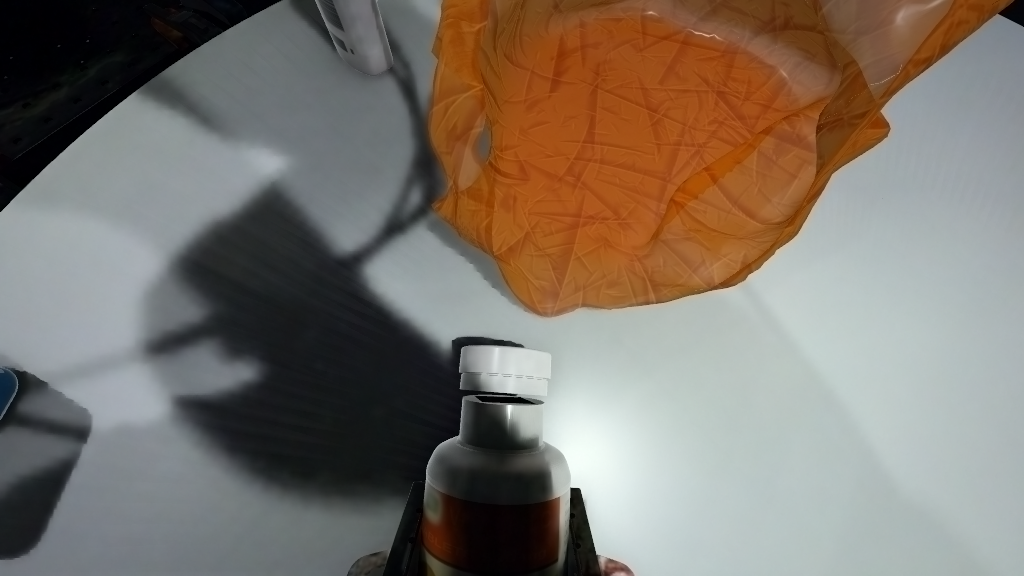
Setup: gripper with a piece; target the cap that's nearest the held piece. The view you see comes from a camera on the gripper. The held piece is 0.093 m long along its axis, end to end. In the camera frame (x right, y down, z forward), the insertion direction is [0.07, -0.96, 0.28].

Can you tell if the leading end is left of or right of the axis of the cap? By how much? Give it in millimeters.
0 mm
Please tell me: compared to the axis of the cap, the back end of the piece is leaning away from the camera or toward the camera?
Away
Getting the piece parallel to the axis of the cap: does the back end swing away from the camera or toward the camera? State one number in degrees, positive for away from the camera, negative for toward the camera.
-5
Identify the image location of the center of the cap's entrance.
(503, 392)
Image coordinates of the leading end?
(503, 399)
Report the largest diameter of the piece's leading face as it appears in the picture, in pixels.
81
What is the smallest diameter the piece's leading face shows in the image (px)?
9
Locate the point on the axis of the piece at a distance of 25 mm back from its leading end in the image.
(499, 466)
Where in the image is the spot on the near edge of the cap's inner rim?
(503, 392)
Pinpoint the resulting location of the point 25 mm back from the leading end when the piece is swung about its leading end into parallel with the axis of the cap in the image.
(498, 468)
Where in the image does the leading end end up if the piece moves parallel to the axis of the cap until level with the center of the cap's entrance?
(504, 392)
